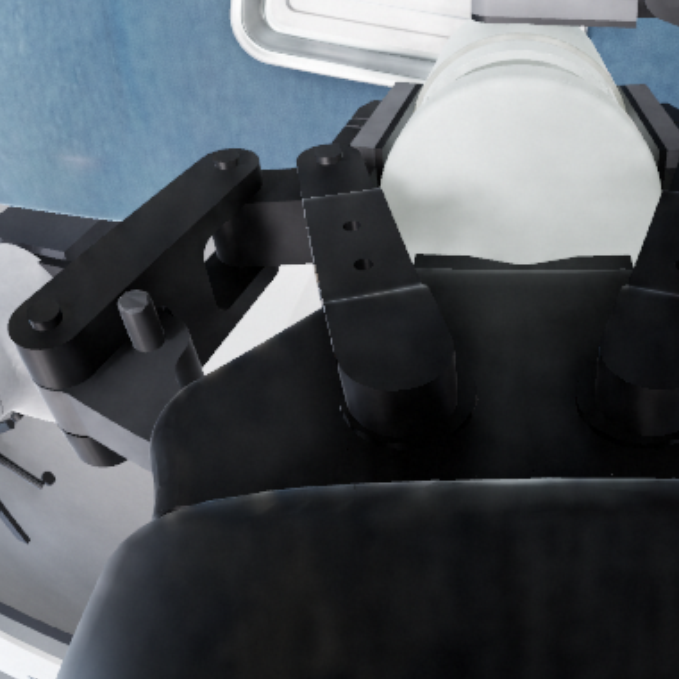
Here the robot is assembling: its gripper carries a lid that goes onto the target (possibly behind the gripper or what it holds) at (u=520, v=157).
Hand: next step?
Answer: Tilt the lid's tail end 5° to the far side, pivoting on its leading end. Move the lid 5.7 mm to the near side. Then guide it straight on.
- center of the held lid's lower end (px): (520, 194)
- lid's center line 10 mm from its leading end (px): (520, 215)
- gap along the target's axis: 5.4 mm
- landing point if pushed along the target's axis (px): (520, 182)
